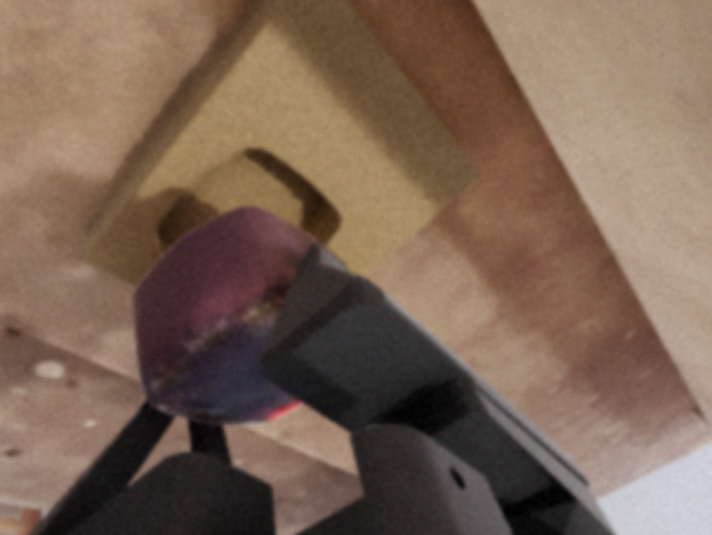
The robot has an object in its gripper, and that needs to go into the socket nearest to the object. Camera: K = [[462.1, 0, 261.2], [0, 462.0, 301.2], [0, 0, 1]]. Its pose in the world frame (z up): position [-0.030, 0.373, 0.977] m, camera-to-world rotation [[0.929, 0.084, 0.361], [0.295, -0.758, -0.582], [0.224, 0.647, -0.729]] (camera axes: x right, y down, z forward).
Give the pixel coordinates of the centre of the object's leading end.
[242, 286]
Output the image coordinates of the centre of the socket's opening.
[251, 236]
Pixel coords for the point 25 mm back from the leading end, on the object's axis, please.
[260, 344]
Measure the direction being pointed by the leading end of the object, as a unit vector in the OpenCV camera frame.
[-0.26, -0.73, 0.63]
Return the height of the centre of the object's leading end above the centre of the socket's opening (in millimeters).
31.1 mm
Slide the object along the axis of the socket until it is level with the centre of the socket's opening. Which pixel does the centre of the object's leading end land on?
[226, 236]
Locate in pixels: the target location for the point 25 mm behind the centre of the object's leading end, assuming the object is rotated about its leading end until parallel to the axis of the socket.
[258, 337]
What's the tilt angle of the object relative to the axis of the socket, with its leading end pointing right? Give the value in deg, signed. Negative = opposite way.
0
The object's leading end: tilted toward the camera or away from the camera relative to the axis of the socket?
toward
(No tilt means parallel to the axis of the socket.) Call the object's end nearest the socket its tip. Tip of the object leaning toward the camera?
Yes
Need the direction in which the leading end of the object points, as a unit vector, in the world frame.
[-0.07, 0.11, -0.99]
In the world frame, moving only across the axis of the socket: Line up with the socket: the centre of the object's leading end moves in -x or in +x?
+x
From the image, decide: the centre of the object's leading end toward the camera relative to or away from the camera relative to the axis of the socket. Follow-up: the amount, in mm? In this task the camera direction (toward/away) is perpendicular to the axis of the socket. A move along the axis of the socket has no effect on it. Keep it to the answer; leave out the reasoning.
toward, 3.5 mm
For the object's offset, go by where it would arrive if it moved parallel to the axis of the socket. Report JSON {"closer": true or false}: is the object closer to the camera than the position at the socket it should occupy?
{"closer": true}
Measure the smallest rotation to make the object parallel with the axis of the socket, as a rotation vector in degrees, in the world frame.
[-6, -4, 0]
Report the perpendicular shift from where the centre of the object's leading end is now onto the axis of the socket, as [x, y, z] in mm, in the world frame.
[9.8, 1.9, 0.0]
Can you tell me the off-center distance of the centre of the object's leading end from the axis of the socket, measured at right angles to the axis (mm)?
10.0 mm
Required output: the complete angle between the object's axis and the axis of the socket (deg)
8°
